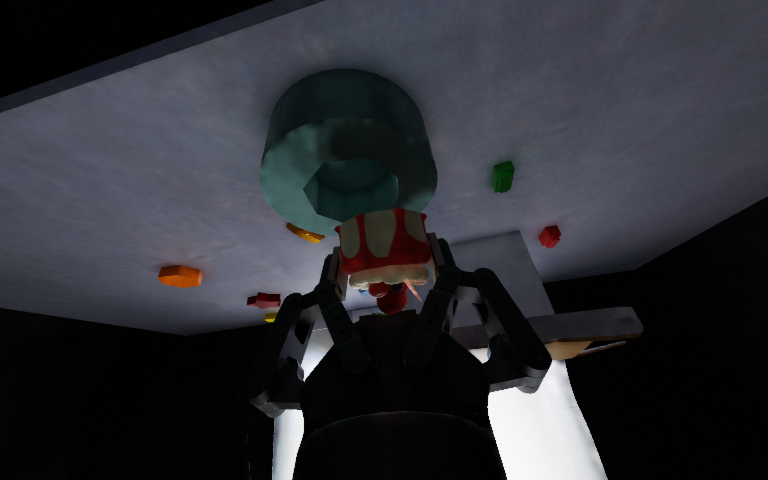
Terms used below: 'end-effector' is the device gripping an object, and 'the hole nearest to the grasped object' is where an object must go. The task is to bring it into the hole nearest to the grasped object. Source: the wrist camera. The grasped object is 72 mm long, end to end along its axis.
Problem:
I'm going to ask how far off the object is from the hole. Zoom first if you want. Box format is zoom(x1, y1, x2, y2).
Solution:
zoom(250, 110, 490, 350)
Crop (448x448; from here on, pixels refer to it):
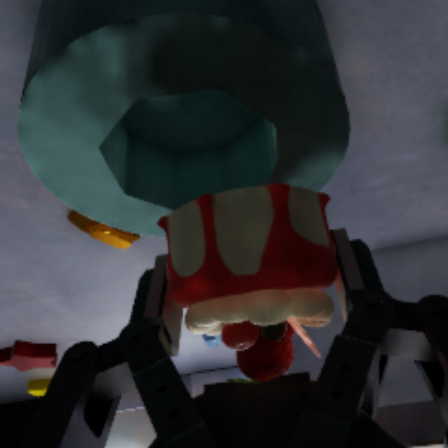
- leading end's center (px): (243, 214)
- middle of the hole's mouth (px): (192, 159)
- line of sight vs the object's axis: 74°
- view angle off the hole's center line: 50°
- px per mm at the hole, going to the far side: 1.6
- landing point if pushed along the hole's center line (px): (239, 176)
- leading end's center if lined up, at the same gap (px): (194, 199)
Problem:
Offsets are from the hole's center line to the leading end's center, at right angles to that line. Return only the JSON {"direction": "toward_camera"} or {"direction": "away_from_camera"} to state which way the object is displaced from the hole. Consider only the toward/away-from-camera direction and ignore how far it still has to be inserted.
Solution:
{"direction": "away_from_camera"}
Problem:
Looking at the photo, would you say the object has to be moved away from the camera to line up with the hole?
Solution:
No
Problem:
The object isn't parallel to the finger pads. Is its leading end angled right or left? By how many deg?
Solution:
left, 1°
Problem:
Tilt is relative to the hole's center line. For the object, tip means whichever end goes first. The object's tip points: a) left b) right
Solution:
a
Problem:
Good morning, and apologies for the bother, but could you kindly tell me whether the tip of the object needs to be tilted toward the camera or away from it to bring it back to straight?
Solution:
Away
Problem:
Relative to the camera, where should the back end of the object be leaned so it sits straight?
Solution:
Toward the camera
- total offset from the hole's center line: 23 mm
